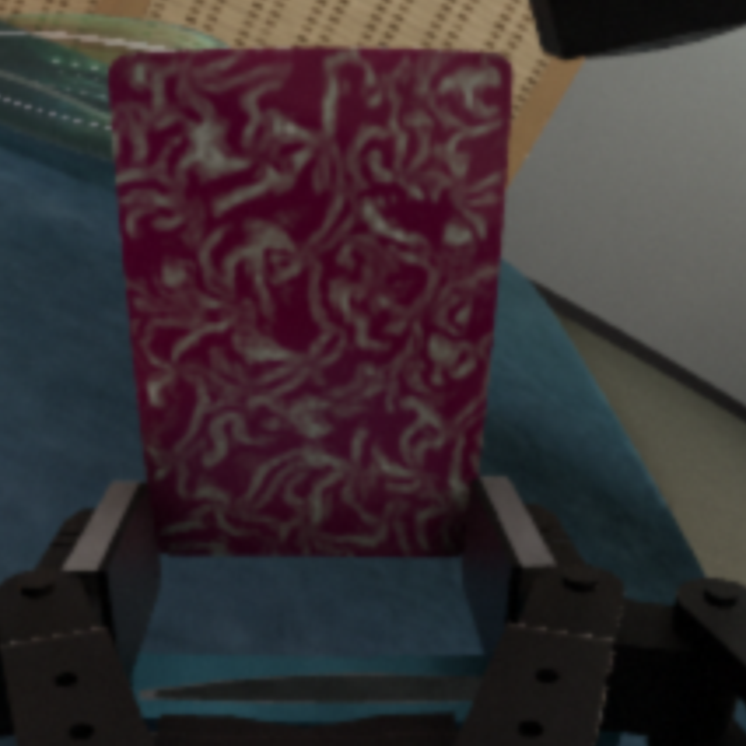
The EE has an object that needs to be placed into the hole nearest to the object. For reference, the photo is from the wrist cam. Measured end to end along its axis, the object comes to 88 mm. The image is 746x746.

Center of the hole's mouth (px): (352, 688)
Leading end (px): (312, 556)
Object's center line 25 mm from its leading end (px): (312, 438)
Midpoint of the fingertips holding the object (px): (310, 537)
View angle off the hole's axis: 42°
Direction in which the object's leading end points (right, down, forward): [0.01, 0.86, 0.50]
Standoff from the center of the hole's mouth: 2.2 mm
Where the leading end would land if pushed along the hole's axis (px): (312, 565)
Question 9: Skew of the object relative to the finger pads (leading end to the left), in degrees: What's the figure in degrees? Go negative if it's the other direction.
1
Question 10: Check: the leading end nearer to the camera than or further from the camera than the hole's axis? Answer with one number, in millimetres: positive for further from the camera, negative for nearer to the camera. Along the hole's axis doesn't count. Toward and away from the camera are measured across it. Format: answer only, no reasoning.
29.9
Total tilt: 0°
